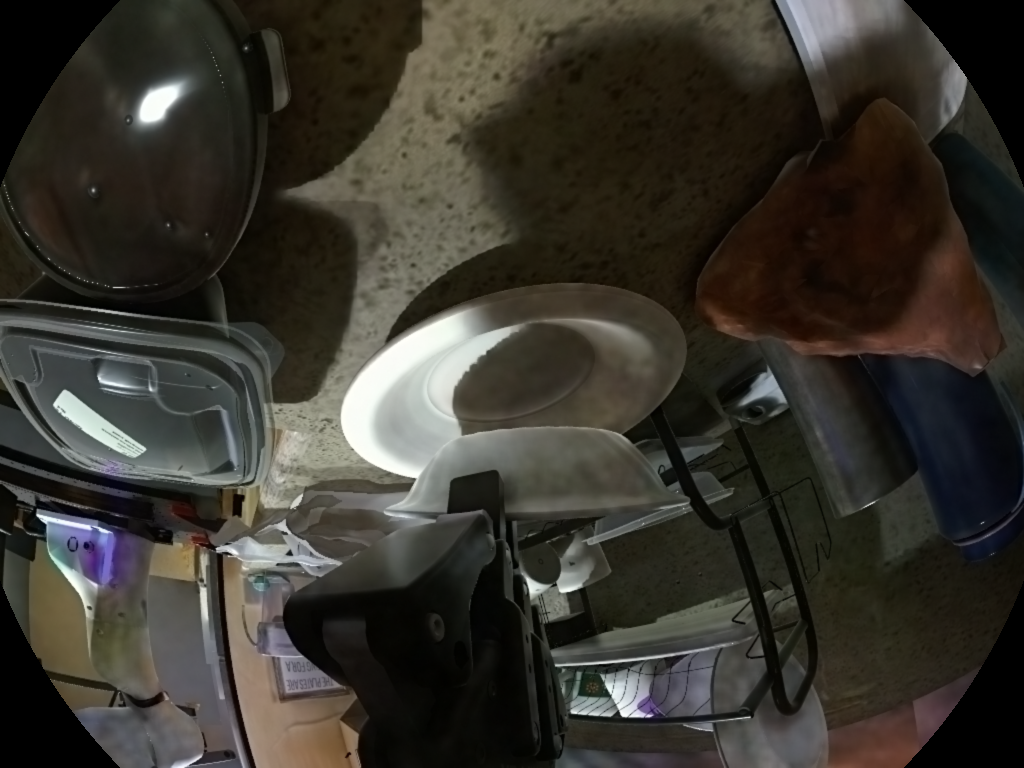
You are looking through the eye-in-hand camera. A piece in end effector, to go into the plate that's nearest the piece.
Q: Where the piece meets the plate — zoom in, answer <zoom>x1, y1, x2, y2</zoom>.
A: <zoom>200, 20, 770, 590</zoom>
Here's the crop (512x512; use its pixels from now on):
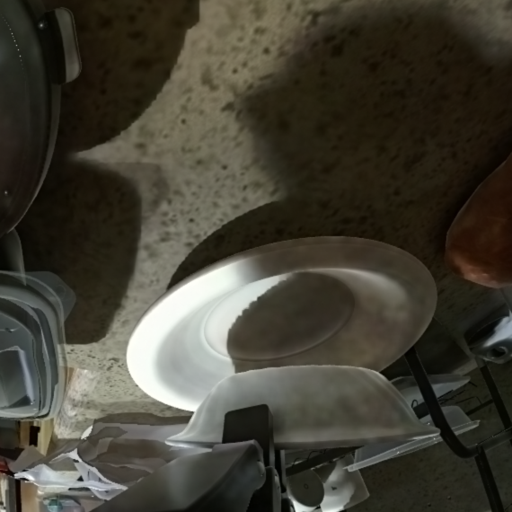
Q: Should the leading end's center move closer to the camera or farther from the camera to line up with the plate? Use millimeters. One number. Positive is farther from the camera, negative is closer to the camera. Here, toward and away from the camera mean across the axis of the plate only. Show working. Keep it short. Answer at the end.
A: Leading end at (300, 379), plate at (291, 362)
Gap along the axis ≈ 16.1 mm
Pushed straight in, it lands at (295, 359)
Its miss has a component of 1.7 px closer to the camera
Scale that way ≈ 0.58 px/mm
Offset = 1.7 / 0.58 = 2.9 mm
Final answer: 2.9
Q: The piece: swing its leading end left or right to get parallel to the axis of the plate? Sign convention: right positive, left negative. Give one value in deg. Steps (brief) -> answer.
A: Leading end at (300, 379)
30 mm back along its center line: (302, 422)
If it were straight, that would be at (311, 419)
The difference has a component of 9.9 px left
At about 1.49 px/mm, that's 9.9 / 1.49 = 6.6 mm
Its tail end leans asin(6.6 / 30) = 13° that way, so its leading end points right
Final answer: -13
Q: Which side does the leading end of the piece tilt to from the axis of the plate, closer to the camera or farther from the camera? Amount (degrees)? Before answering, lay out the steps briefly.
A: If it were straight, the piece would be seen about 69° from end-on
It's seen about 81° from end-on
Its tail end leans 81 - 69 = 12° farther from the camera, so its leading end points closer to the camera
Final answer: Closer, 12 degrees
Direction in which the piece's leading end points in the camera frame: [-0.02, -0.95, 0.31]
